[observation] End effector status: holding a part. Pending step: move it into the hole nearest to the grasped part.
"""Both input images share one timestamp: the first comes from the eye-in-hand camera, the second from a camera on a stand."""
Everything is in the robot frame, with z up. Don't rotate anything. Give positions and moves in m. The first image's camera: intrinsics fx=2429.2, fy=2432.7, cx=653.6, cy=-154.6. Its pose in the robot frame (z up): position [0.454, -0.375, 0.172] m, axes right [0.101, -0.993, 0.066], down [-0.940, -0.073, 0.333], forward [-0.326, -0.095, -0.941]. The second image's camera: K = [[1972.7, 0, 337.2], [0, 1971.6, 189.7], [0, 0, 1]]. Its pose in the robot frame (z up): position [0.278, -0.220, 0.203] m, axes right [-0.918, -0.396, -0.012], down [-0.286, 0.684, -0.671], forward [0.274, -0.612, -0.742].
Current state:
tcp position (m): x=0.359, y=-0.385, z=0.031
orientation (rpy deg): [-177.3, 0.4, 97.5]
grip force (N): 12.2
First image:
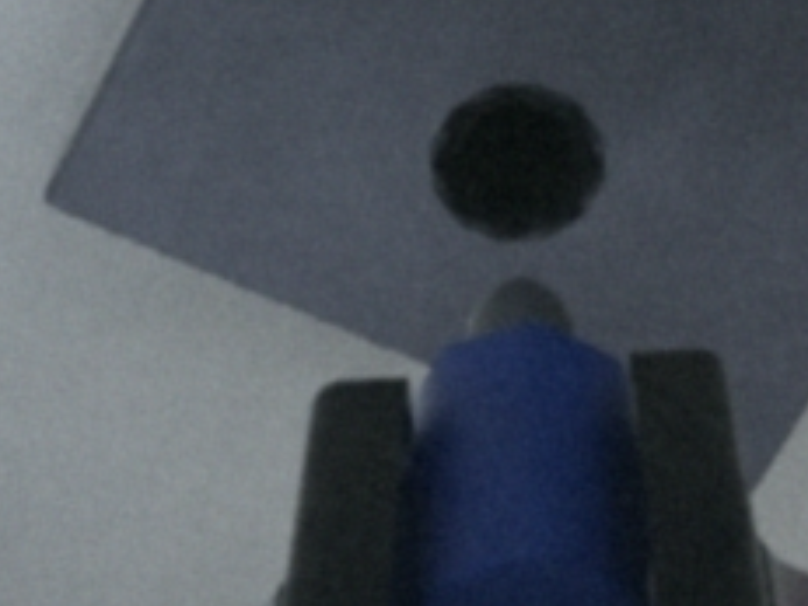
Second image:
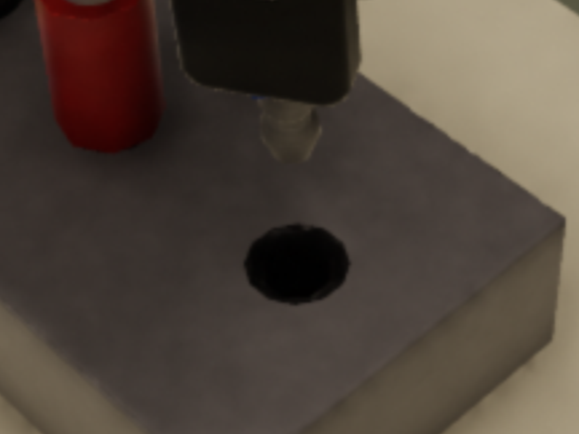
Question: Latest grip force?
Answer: 12.2 N

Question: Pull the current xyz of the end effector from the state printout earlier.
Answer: x=0.359, y=-0.385, z=0.031

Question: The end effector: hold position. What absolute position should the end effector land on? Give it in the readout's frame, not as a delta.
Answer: x=0.359, y=-0.385, z=0.031

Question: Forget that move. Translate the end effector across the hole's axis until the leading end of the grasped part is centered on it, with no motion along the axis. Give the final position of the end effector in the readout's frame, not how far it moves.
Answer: x=0.359, y=-0.385, z=0.031
